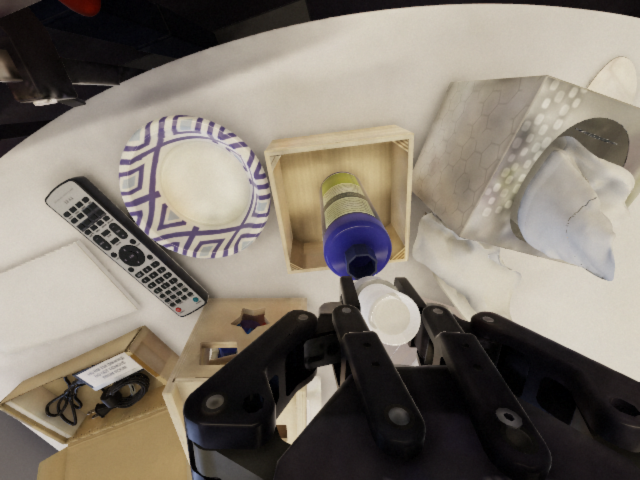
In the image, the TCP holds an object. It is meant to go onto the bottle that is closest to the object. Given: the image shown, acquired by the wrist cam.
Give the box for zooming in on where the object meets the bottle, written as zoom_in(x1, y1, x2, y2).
zoom_in(270, 170, 530, 430)
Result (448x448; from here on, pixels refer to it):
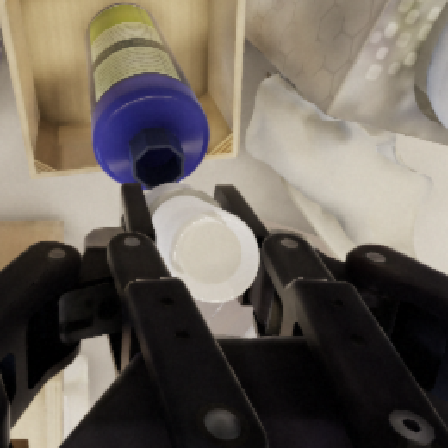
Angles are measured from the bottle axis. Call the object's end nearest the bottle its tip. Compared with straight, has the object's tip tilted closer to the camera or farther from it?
Farther from the camera.
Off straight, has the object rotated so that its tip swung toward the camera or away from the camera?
Away from the camera
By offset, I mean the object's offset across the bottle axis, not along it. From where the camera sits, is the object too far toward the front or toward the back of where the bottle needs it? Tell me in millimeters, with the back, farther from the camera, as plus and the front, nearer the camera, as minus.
+2.1 mm
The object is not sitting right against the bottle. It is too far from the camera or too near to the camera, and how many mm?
Too far from the camera, by 2.1 mm.
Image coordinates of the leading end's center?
[174, 223]
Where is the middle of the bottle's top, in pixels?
[159, 167]
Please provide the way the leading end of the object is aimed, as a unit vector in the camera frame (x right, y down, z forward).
[-0.01, 0.05, 1.00]
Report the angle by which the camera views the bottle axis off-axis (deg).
35°
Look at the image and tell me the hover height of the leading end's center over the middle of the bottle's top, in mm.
31.1 mm
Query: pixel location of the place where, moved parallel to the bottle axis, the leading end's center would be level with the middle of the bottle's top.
[159, 172]
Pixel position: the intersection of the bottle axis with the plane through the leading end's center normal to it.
[173, 218]
